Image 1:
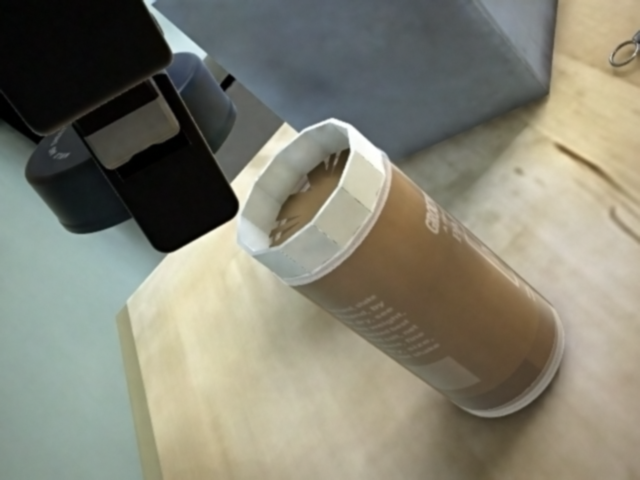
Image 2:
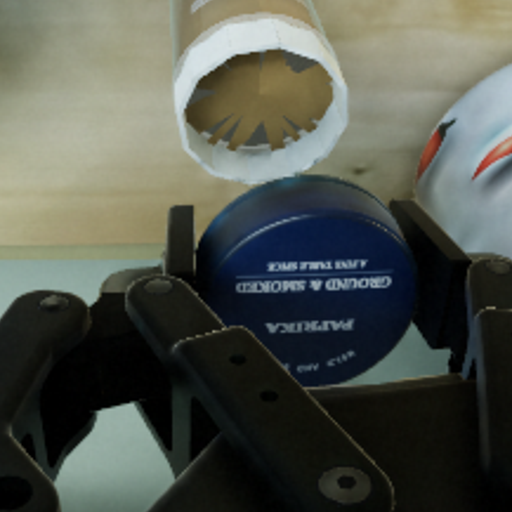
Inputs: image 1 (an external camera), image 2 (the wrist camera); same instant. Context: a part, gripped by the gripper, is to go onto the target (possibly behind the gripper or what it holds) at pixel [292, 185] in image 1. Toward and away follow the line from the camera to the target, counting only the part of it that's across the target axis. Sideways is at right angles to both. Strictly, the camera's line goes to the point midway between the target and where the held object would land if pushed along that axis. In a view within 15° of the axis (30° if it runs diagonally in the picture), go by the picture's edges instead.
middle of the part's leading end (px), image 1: [148, 163]
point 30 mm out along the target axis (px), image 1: [211, 118]
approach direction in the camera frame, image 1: [0.68, 0.53, 0.50]
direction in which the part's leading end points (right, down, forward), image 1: [0.48, 0.72, 0.50]
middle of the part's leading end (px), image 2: [299, 271]
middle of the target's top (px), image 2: [264, 119]
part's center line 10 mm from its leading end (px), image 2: [307, 296]
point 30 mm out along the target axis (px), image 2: [283, 198]
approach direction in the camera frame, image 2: [-0.02, -0.64, 0.77]
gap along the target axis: 36.4 mm
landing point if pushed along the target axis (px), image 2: [277, 171]
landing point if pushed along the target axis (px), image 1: [253, 241]
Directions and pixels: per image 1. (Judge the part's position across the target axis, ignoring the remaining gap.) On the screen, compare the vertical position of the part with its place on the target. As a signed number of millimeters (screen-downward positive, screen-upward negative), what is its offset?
+18.7 mm
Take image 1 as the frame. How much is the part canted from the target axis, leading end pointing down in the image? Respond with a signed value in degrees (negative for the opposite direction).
15.7
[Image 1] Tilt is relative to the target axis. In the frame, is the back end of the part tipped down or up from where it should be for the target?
up
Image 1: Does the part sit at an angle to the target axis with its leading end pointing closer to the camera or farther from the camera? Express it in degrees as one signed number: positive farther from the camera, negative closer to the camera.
1.0
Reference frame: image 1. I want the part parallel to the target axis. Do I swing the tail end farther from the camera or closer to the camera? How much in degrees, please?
1.0° farther
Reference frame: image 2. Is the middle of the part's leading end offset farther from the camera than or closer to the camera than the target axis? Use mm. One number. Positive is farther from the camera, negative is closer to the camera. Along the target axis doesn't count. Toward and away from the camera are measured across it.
18.8
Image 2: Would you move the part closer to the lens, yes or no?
Yes
